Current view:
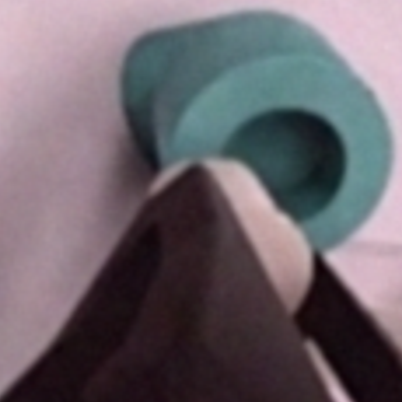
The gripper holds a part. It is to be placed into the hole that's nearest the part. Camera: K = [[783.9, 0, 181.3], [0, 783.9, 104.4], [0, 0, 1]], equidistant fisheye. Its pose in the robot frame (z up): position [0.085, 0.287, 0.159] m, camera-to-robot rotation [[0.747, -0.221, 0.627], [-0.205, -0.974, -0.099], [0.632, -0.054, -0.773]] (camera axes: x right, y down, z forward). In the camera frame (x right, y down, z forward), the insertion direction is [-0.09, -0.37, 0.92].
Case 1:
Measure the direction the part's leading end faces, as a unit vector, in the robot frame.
[0.53, 0.23, -0.81]
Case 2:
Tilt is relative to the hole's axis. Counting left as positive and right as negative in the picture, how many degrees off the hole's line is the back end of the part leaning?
-5.4°
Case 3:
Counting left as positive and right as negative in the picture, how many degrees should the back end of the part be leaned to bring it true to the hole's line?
5.4°
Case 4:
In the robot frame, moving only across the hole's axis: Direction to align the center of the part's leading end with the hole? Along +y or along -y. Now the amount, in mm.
4 mm +y
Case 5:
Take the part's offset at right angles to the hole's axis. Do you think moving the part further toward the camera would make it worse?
No
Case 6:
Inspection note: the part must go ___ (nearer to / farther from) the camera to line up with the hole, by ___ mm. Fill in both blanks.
Nearer to, 2 mm
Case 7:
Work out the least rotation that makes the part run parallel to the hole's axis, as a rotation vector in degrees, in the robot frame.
[4, -5, 1]
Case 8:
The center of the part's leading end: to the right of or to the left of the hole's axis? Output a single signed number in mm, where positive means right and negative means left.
-17
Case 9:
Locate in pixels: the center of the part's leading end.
(204, 213)
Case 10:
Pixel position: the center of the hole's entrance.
(282, 169)
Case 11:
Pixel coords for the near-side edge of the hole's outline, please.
(264, 110)
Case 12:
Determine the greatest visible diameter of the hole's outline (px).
135
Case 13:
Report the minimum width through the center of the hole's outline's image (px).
117
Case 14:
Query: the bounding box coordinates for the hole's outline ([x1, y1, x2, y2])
[215, 107, 347, 227]
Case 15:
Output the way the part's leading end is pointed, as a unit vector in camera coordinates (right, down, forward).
[-0.16, -0.30, 0.94]
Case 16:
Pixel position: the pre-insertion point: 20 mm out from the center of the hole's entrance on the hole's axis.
(305, 220)
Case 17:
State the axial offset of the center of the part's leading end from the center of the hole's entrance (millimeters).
4
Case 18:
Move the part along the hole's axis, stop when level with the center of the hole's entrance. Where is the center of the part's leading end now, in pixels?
(202, 204)
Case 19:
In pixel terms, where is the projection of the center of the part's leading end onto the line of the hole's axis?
(286, 178)
